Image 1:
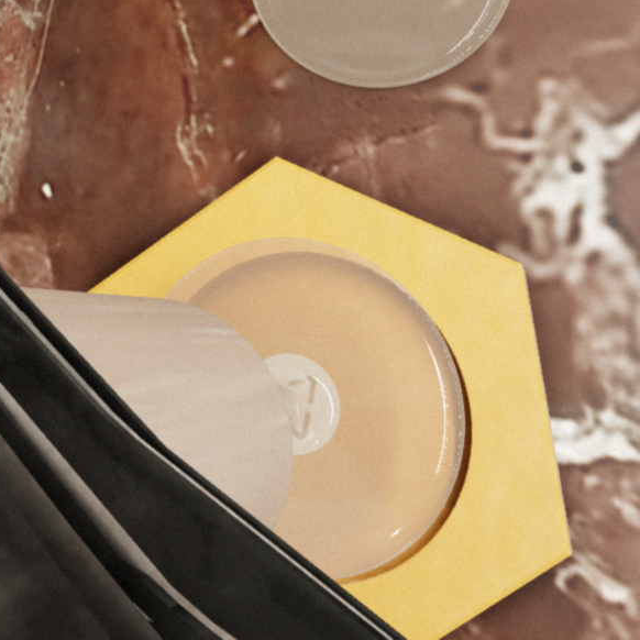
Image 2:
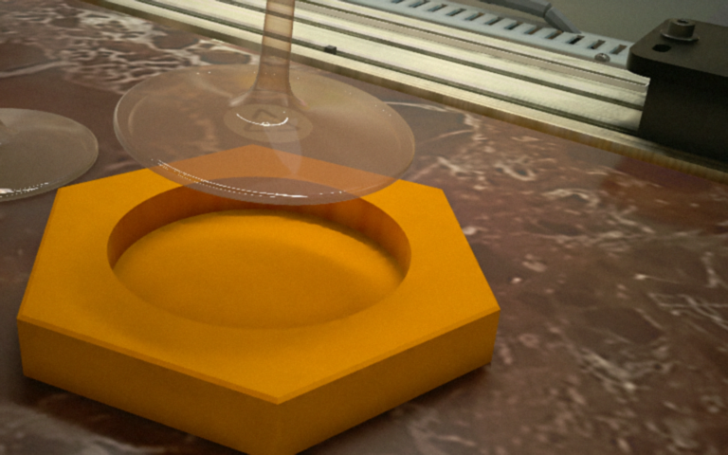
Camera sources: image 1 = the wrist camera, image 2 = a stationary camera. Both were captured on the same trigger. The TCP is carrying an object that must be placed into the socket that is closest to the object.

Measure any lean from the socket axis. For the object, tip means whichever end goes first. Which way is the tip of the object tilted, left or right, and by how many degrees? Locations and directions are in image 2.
Left, 3.8 degrees
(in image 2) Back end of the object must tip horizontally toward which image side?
Left
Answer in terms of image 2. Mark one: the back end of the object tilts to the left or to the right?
right
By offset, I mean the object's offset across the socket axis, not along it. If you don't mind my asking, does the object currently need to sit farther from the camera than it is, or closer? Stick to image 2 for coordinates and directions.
closer
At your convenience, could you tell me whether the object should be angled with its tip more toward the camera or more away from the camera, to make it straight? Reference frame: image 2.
Toward
